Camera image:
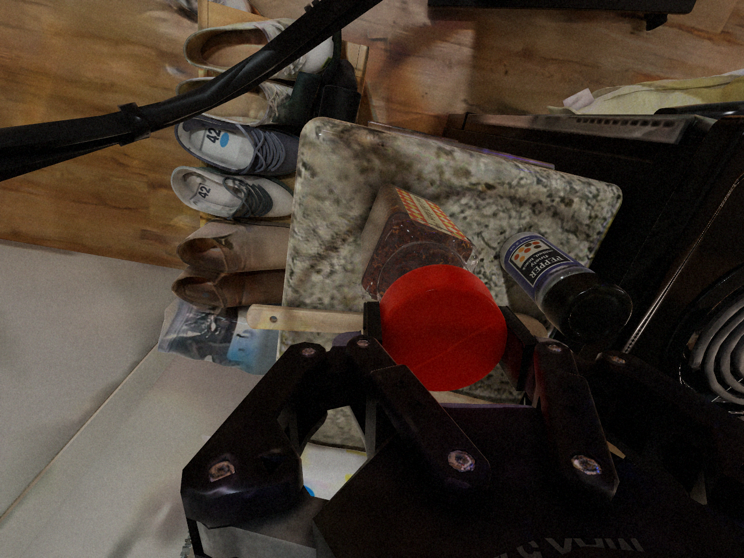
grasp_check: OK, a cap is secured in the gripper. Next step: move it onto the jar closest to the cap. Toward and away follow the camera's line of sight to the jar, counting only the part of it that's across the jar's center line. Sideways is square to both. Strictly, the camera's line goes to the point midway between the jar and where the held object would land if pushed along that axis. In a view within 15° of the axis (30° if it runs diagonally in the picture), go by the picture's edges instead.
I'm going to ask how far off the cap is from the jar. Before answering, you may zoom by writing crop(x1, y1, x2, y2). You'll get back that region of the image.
crop(340, 220, 520, 400)
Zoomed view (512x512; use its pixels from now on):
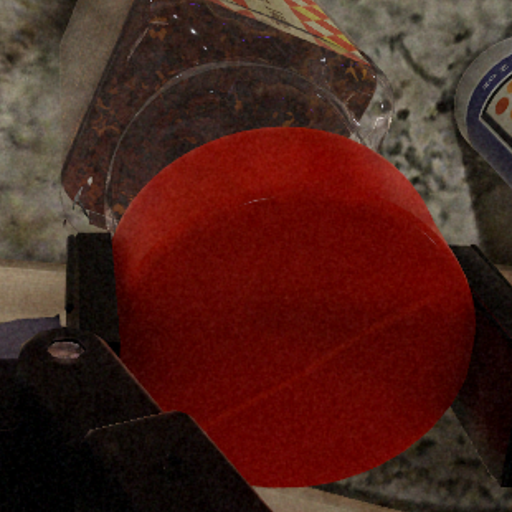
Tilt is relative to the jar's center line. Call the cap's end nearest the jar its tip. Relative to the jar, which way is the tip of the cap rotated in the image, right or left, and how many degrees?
Right, 2 degrees
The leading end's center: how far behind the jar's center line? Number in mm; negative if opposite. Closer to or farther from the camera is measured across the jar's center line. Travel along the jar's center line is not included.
2.3
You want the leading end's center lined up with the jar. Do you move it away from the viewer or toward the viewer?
toward
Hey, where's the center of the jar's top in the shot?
(256, 241)
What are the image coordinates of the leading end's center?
(269, 276)
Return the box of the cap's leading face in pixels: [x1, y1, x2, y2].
[105, 124, 435, 408]
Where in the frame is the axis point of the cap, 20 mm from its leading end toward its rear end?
(288, 347)
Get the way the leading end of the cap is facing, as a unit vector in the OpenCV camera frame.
[0.01, -0.43, 0.90]
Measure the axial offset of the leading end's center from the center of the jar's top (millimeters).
8.4 mm
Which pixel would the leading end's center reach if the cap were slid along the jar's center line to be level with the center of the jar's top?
(260, 251)
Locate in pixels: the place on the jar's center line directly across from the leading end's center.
(265, 266)
